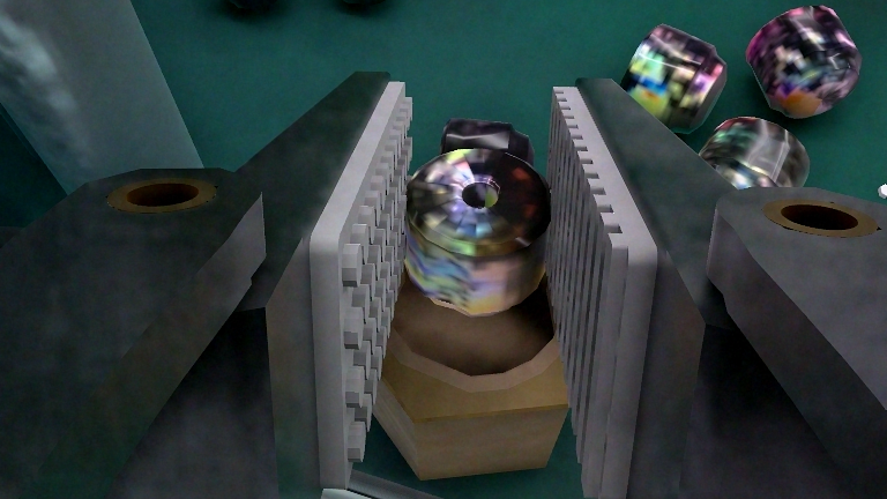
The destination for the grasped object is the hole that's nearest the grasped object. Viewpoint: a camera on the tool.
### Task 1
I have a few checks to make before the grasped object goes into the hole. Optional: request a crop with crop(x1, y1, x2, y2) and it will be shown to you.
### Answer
crop(300, 110, 600, 410)
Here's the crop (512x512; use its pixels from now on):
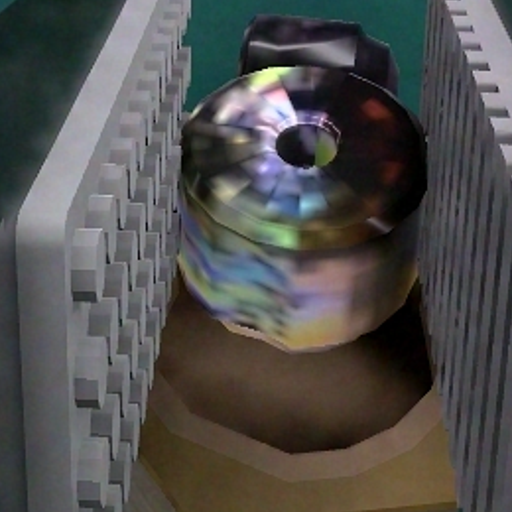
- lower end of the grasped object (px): (294, 288)
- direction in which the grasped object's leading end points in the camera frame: [-0.02, 0.65, 0.76]
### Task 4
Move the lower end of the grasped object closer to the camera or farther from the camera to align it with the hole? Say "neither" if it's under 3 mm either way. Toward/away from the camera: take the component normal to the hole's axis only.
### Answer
neither
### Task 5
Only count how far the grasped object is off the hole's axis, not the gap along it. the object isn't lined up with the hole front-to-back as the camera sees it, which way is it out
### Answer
back, away from the camera
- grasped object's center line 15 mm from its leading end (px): (305, 161)
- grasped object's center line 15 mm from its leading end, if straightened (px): (300, 193)
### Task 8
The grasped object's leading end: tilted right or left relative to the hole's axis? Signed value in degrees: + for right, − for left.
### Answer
-0.6
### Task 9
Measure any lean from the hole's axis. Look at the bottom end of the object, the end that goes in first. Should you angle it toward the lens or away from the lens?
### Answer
away
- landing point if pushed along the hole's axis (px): (293, 303)
